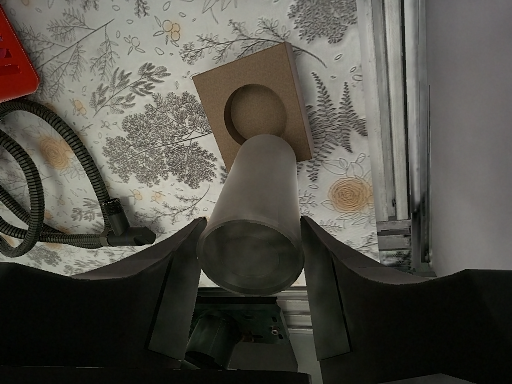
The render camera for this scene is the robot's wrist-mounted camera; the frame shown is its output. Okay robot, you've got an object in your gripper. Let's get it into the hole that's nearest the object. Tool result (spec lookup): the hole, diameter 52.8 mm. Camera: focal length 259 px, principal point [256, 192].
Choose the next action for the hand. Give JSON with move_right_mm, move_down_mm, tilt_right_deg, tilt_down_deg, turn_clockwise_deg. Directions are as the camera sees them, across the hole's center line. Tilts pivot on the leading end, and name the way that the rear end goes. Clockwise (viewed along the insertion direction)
{"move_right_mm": -11.9, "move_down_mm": -34.0, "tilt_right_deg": -8, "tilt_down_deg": -3, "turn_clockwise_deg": 0}

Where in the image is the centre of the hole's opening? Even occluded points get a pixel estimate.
[254, 118]

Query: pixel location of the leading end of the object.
[266, 162]

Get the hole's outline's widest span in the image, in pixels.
67 px

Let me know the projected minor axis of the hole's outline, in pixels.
62 px

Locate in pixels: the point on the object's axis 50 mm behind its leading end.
[260, 192]

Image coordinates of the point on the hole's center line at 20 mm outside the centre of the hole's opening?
[248, 124]

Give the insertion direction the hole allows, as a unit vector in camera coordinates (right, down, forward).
[0.24, -0.46, 0.85]

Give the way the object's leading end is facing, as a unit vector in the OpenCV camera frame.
[0.10, -0.51, 0.85]

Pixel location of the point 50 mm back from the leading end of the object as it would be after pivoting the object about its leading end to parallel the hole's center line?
[251, 189]
